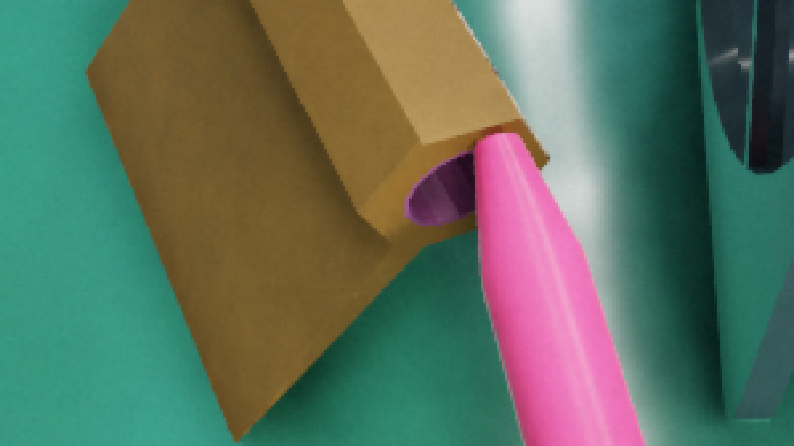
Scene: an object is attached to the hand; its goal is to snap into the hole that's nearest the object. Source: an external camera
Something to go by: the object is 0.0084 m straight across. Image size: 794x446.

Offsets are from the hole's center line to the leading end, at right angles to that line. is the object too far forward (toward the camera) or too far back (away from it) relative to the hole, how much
too far forward, 5 mm

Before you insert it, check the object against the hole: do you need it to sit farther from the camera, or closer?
Farther

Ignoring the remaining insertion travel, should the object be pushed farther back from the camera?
Yes.

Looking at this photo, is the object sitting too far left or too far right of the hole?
It's sitting too far right.

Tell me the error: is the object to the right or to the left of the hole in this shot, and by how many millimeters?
To the right, 4 millimeters

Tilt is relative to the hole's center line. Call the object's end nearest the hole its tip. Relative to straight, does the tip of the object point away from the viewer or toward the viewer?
toward

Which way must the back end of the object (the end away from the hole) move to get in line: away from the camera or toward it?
Toward it

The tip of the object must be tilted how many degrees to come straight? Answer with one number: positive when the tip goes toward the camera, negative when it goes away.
-3°

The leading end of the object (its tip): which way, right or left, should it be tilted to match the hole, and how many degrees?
Left, 12°

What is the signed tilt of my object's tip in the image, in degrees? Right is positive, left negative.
12°
